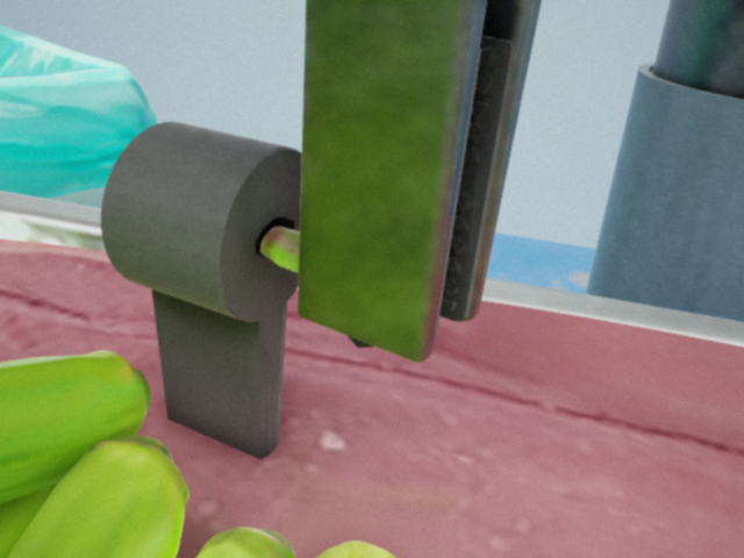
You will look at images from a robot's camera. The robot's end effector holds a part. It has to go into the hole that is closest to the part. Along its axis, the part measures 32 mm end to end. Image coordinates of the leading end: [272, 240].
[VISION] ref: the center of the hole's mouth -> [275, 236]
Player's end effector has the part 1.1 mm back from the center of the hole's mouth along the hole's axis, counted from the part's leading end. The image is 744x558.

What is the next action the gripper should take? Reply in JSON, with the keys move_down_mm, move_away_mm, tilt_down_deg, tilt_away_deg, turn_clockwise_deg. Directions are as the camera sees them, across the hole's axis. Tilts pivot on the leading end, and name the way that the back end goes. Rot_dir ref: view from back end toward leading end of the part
{"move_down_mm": -0.9, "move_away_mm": 2.8, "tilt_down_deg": -6, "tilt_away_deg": -2, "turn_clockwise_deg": 0}
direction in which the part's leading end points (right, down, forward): [-0.87, -0.36, 0.34]
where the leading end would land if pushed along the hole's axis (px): [267, 239]
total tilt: 6°
